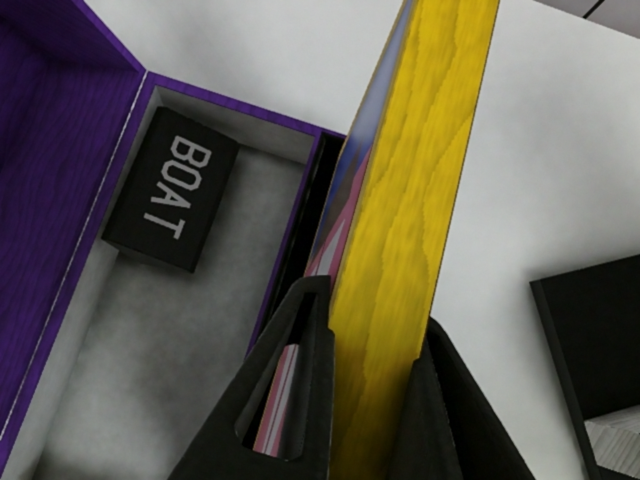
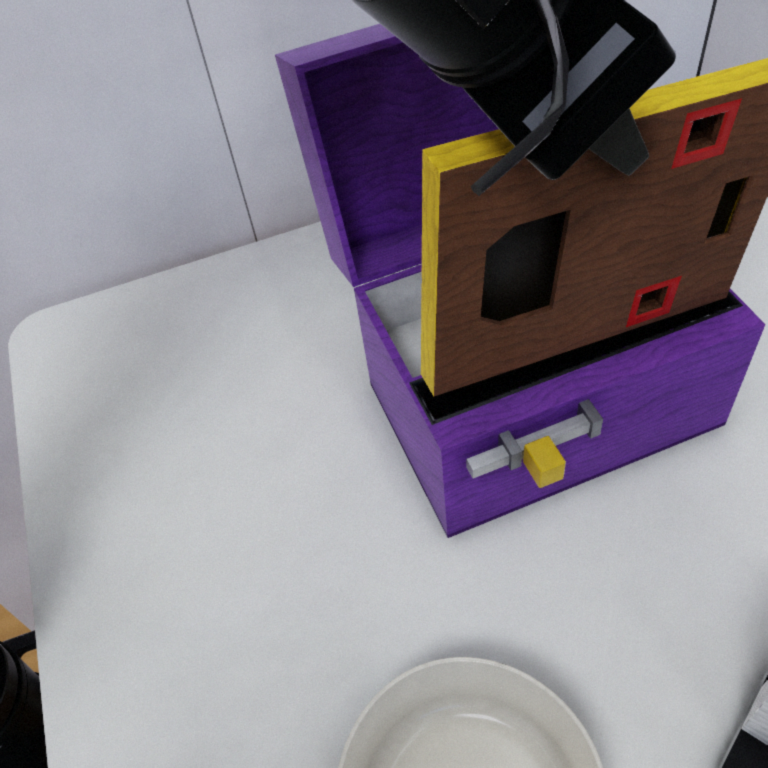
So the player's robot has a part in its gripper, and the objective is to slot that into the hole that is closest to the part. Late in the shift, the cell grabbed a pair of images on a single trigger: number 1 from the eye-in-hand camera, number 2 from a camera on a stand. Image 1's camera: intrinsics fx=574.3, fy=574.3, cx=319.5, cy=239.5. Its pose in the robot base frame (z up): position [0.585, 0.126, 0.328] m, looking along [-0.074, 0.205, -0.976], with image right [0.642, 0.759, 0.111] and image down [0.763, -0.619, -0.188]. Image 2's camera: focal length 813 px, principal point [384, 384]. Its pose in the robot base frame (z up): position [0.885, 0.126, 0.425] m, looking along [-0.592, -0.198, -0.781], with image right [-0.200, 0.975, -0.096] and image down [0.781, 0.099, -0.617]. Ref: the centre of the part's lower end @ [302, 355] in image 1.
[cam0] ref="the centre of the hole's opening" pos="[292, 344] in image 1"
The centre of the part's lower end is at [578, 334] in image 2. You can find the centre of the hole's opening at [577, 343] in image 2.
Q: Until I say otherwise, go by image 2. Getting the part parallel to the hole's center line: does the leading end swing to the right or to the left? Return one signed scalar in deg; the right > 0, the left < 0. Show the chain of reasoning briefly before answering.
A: Leading end at [578, 334]
50 mm back along its center line: [595, 261]
If it were straight, that would be at [588, 263]
The difference has a component of 6.4 px to the right
At about 2.21 px/mm, that's 6.4 / 2.21 = 2.9 mm
Its rear end leans asin(2.9 / 50) = 3° that way, so its leading end points to the left
Answer: +3
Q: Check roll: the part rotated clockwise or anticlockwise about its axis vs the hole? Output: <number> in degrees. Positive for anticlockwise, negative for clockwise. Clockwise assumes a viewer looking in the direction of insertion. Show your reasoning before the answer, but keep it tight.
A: Across its leading end, its midline runs from [427, 385] to [717, 288]
Matched to the hole, that would run from [426, 384] to [718, 289]
So it's rolled about 1° anticlockwise
Answer: +1
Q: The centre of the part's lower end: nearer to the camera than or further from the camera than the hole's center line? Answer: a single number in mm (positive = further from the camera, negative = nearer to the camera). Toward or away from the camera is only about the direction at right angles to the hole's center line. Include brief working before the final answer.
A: Leading end at [578, 334], hole at [577, 343]
Gap along the axis ≈ 12.5 mm
Pushed straight in, it lands at [576, 350]
Its miss has a component of 7.7 px nearer to the camera
Scale that way ≈ 1.43 px/mm
Offset = 7.7 / 1.43 = 5.4 mm
Answer: -5.4
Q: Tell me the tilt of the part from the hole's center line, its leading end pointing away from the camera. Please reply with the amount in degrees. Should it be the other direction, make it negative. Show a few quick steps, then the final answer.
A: Leading end at [578, 334]
50 mm back along its center line: [595, 261]
If it were straight, that would be at [588, 263]
The difference has a component of 2.9 px further from the camera
At about 1.49 px/mm, that's 2.9 / 1.49 = 1.9 mm
Its rear end leans asin(1.9 / 50) = 2° that way, so its leading end points nearer to the camera
Answer: -2
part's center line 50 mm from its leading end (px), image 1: [319, 345]
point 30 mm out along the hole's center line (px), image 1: [297, 343]
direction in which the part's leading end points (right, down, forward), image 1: [-0.13, 0.25, 0.96]
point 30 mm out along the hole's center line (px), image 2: [583, 303]
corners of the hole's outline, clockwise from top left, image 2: [411, 383], [708, 272], [738, 303], [432, 420]
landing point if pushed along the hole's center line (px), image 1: [299, 355]
